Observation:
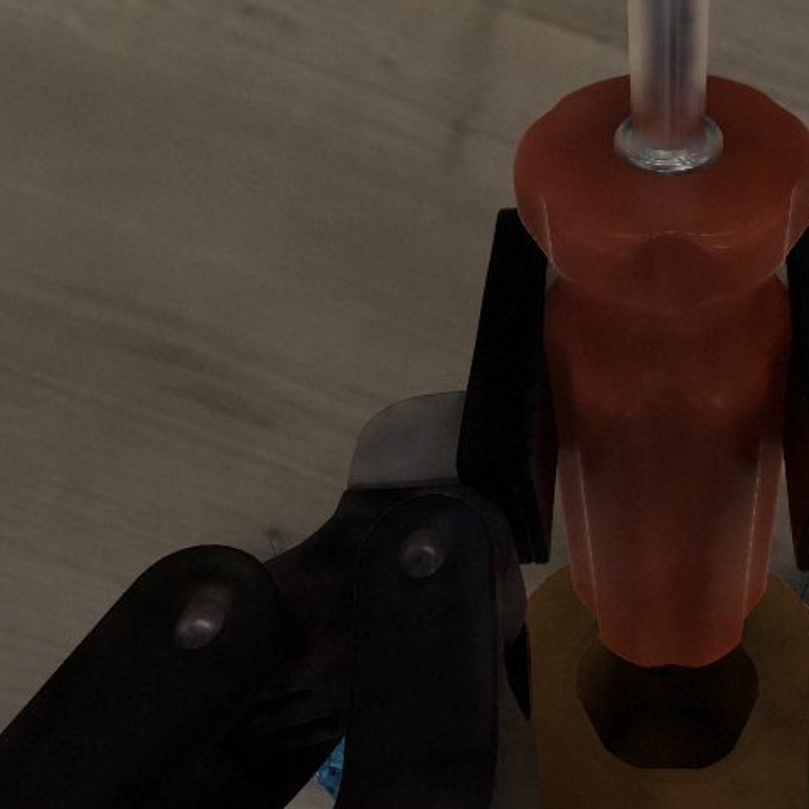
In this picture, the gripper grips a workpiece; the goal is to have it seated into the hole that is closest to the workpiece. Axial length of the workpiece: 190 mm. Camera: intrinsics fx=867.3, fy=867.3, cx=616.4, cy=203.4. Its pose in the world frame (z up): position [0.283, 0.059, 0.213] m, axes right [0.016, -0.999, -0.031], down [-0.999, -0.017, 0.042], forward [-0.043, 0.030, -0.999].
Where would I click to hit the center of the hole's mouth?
(667, 679)
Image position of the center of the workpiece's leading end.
(669, 583)
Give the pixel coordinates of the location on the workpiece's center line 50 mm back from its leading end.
(667, 377)
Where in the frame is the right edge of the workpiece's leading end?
(754, 586)
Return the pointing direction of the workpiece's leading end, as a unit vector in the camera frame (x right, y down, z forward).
[0.04, 0.77, 0.63]
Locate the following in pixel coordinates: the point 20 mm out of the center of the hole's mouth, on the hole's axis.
(668, 599)
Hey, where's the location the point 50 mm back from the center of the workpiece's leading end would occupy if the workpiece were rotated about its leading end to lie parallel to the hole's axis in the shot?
(673, 322)
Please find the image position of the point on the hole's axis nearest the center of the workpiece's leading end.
(668, 584)
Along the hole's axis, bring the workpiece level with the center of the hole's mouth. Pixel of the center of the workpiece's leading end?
(667, 678)
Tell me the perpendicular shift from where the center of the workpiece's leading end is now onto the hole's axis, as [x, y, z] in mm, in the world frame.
[-0.1, 0.1, 0.1]
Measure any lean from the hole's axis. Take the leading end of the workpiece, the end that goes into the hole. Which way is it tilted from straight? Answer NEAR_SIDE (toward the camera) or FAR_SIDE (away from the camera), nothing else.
FAR_SIDE
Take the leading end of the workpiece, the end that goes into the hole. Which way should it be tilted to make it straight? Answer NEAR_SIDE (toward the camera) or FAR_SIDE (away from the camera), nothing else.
NEAR_SIDE
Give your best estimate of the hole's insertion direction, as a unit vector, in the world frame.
[-0.91, -0.02, -0.42]
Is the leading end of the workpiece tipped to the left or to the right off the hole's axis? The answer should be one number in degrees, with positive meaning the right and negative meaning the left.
+1
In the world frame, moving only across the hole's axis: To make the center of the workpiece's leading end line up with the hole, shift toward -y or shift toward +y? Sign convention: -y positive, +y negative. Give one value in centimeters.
-0.01
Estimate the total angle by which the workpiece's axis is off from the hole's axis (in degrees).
12°
